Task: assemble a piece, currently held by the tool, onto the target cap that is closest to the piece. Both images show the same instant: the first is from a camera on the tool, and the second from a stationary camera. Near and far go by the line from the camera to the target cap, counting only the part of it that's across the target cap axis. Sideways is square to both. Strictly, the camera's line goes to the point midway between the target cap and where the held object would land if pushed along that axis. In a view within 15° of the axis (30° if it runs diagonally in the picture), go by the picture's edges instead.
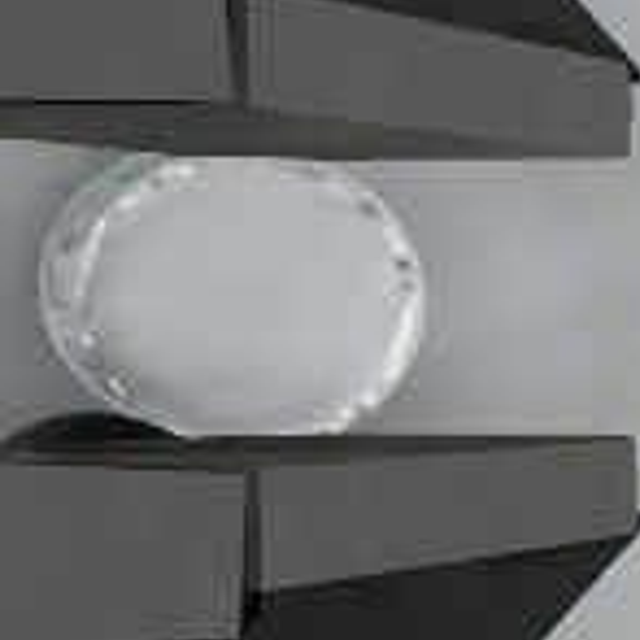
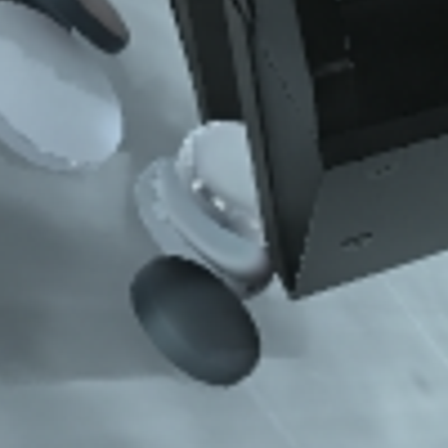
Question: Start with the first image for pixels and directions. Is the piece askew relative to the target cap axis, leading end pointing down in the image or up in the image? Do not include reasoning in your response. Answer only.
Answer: Down
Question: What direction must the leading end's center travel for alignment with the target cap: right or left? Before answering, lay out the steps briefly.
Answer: Leading end at (257, 298), target cap at (219, 291)
Gap along the axis ≈ 5.7 mm
Pushed straight on, it lands at (234, 289)
Its miss has a component of 15.0 px right
Scale that way ≈ 17.12 px/mm
Offset = 15.0 / 17.12 = 0.9 mm
So: Left
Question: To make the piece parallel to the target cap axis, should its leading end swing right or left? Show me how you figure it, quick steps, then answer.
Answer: Leading end at (257, 298)
10 mm back along its center line: (243, 303)
If it were straight, that would be at (301, 315)
The difference has a component of 54.0 px left
At about 18.28 px/mm, that's 54.0 / 18.28 = 3.0 mm
Its back end leans asin(3.0 / 10) = 17° that way, so its leading end points right
So: Left
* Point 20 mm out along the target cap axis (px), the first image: (305, 325)
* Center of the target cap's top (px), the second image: (218, 219)
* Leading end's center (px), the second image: (256, 191)
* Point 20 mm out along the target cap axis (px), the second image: (338, 113)
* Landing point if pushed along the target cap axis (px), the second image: (223, 221)
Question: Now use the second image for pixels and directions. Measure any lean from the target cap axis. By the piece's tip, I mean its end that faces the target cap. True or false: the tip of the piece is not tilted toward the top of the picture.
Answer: True
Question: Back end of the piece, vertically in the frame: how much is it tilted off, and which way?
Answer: 15°, up
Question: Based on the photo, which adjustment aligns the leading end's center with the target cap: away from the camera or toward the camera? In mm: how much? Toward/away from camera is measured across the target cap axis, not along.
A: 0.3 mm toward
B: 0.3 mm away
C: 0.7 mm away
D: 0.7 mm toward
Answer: D
